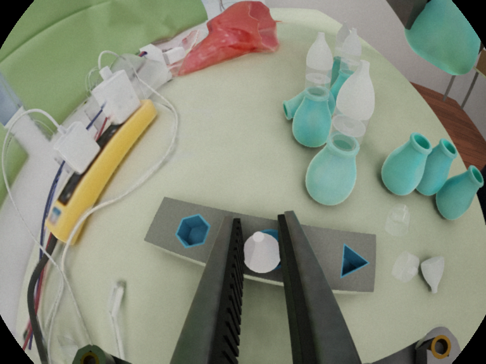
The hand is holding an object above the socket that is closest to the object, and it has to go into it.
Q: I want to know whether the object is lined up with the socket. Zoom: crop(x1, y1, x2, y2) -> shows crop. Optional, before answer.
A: crop(210, 200, 310, 300)
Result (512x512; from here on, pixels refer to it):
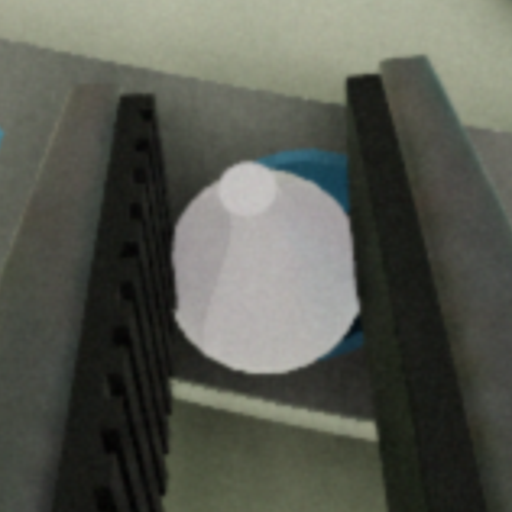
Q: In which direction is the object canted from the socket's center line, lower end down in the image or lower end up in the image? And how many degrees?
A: 4 degrees down
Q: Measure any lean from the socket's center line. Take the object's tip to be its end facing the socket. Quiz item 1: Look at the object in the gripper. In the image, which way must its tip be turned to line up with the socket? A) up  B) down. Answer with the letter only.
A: A
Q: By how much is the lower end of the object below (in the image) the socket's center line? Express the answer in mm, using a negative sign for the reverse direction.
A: 3.8
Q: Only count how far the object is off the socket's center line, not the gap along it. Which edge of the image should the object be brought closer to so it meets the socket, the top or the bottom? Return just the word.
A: top
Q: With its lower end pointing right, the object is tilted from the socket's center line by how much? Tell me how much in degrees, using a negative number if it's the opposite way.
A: 1
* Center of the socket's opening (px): [304, 252]
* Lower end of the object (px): [267, 283]
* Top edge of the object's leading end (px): [264, 196]
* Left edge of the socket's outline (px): [205, 257]
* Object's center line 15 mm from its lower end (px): [257, 234]
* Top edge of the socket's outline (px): [299, 160]
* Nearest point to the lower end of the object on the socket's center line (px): [304, 245]
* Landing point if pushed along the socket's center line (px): [268, 289]
